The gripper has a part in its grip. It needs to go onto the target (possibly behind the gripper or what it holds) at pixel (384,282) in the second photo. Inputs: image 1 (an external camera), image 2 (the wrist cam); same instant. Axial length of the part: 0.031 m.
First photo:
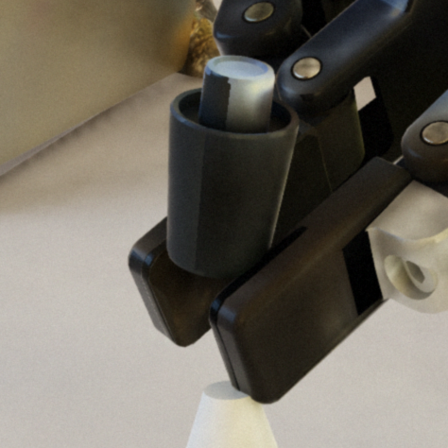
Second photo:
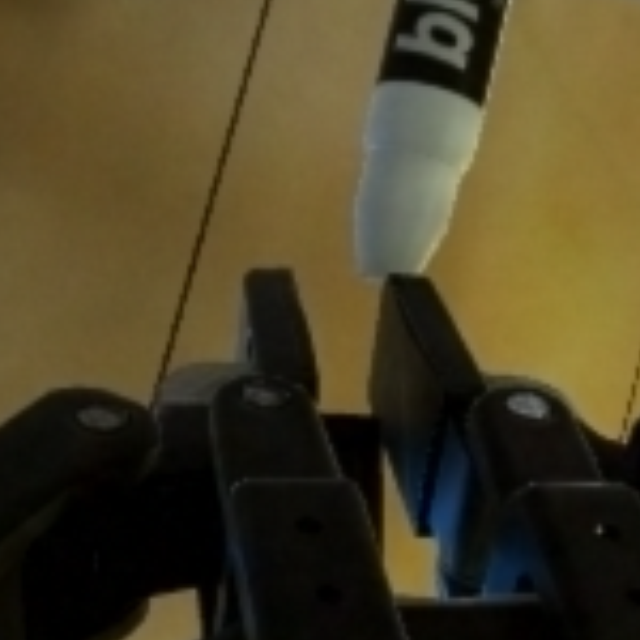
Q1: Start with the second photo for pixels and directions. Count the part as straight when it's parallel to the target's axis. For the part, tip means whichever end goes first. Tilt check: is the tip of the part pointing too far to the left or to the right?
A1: left
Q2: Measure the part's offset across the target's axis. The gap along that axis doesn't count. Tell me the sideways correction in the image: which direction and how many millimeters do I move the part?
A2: Right, 2.7 mm
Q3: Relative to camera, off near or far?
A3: Near
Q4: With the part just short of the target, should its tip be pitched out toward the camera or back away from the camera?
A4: Back away from the camera
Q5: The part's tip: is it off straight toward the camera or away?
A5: Toward, by 2°.
